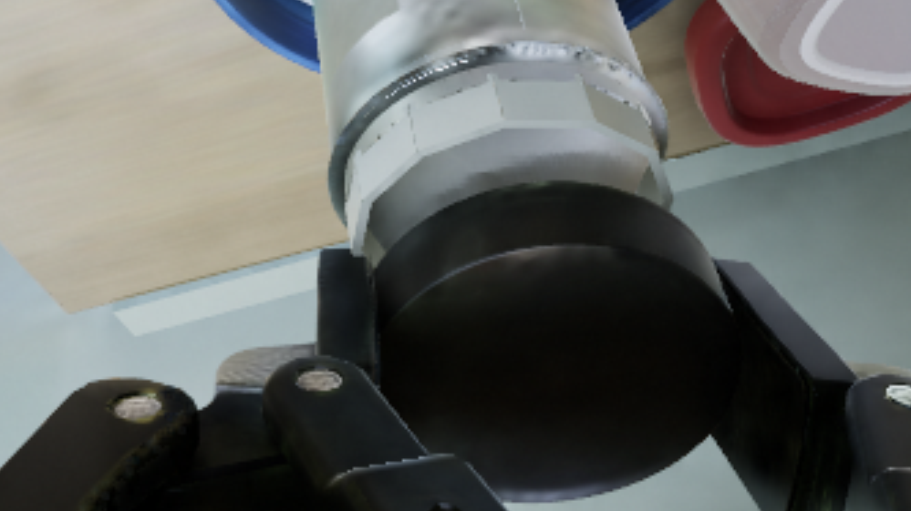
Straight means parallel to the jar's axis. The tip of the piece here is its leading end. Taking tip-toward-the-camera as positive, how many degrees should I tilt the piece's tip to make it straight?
13.6 degrees

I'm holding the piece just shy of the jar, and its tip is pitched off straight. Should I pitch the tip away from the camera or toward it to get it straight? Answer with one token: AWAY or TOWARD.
TOWARD

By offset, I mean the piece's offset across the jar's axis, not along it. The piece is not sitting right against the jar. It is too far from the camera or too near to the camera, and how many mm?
Too far from the camera, by 12.3 mm.

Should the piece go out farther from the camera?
No

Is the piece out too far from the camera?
Yes
